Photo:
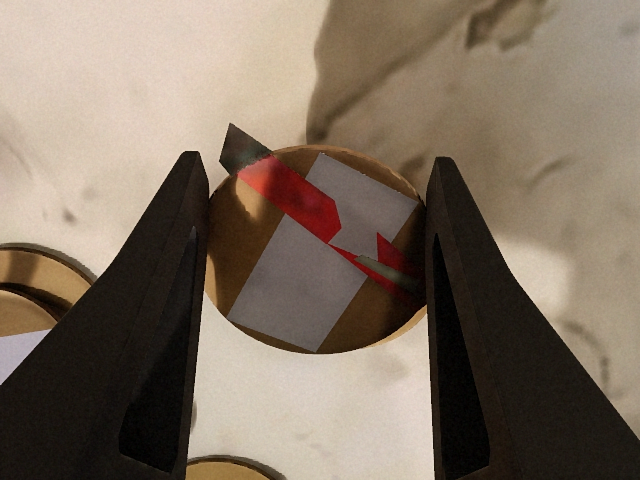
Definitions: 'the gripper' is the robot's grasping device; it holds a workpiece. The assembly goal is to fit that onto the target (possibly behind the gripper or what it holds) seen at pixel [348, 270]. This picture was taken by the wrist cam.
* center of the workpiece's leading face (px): [316, 257]
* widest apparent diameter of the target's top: 190 px
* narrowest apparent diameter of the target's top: 170 px
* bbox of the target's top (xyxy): [255, 179, 444, 350]
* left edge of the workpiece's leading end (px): [196, 254]
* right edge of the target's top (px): [444, 272]
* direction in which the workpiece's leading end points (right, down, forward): [0.03, -0.51, 0.86]
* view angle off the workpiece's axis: 32°
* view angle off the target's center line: 26°
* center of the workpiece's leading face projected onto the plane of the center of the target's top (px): [320, 207]
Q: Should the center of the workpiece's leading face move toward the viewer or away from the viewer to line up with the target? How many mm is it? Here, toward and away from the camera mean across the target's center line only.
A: 19.5 mm away
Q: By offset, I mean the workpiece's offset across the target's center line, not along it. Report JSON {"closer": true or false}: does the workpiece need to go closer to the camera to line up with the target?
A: {"closer": false}
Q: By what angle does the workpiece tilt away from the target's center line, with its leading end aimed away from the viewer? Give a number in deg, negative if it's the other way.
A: -8
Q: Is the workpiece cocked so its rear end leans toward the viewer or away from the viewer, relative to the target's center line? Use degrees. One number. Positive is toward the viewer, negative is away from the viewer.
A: -8
